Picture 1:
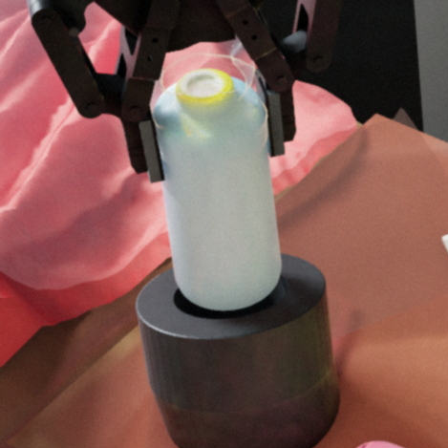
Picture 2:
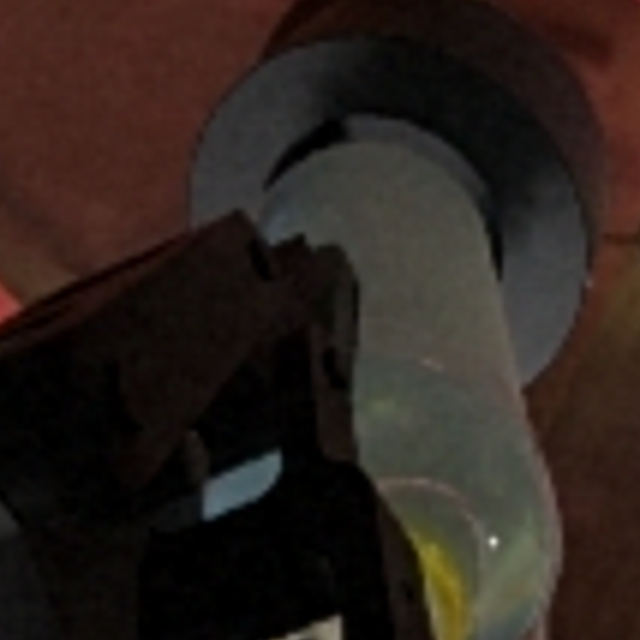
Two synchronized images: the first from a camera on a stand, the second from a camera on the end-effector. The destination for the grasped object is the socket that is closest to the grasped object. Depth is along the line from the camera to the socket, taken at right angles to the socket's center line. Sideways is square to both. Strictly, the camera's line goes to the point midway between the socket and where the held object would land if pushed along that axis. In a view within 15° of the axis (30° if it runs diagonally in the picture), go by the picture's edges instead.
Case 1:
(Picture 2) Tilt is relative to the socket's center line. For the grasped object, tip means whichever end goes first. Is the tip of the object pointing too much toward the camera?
No

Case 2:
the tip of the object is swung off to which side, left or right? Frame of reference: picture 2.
left
